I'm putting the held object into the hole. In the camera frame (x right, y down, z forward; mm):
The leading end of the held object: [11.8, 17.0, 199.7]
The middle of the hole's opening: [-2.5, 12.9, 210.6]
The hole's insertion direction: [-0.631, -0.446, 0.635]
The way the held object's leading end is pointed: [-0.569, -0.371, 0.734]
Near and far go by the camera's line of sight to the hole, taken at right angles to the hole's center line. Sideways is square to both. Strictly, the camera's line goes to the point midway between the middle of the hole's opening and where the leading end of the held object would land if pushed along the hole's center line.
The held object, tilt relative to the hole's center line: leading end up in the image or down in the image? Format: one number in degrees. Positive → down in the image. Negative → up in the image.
1.0
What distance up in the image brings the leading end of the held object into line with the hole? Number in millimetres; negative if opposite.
-4.9
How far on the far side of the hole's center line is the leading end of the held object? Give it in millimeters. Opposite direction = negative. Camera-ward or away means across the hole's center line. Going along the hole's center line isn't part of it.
0.2
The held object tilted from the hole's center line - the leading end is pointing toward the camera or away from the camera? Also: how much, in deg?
7.9 degrees away
